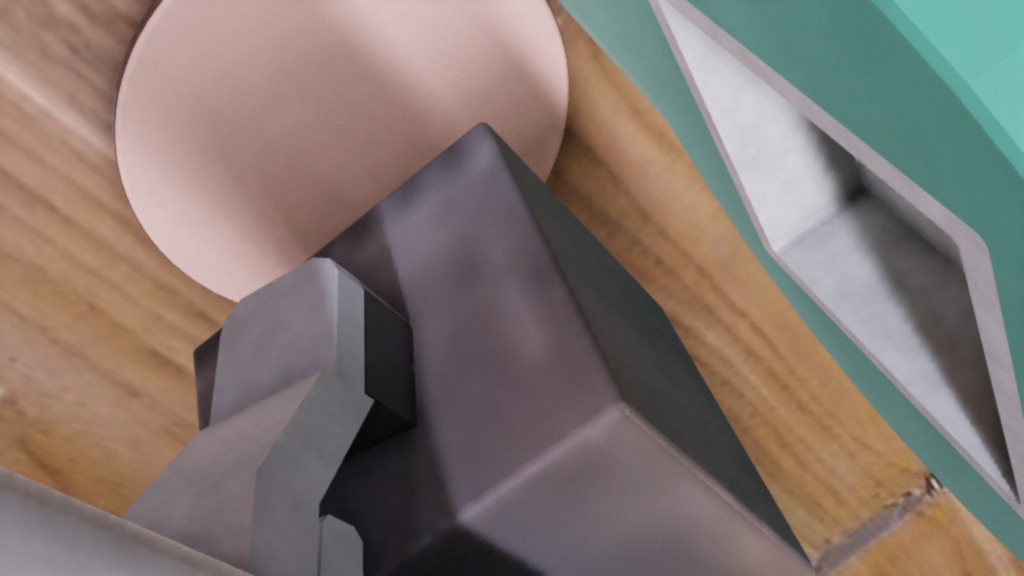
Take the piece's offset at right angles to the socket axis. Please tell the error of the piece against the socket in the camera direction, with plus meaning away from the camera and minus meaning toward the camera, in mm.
+3 mm
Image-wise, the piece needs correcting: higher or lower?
Lower
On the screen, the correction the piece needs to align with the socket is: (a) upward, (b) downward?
(b) downward
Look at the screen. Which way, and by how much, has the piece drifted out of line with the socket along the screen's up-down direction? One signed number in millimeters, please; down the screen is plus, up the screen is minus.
-4 mm
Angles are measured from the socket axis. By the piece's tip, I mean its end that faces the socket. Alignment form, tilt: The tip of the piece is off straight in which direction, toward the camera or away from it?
The tip is off straight by 9° toward the camera.
